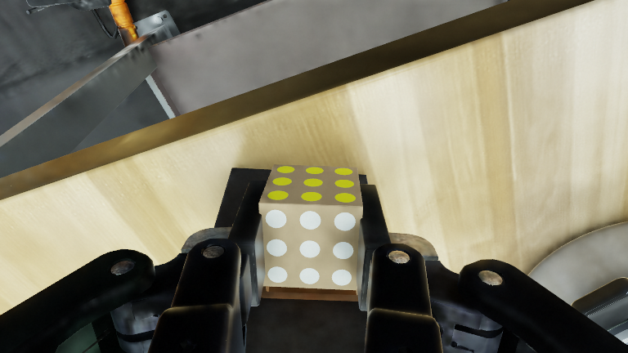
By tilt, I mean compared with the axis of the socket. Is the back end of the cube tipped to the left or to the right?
left

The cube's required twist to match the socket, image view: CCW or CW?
CCW

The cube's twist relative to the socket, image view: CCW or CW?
CW

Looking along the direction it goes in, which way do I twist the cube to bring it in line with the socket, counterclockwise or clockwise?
Twist it 4° counterclockwise.

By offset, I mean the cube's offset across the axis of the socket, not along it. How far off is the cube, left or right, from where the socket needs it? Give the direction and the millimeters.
1.4 mm left

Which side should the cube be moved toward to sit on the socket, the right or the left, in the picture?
right

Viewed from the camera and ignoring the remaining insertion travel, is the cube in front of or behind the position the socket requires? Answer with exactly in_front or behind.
in_front

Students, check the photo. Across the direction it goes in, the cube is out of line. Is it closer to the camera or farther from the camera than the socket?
Closer

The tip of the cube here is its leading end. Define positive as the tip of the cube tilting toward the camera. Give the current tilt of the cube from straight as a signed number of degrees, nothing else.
10
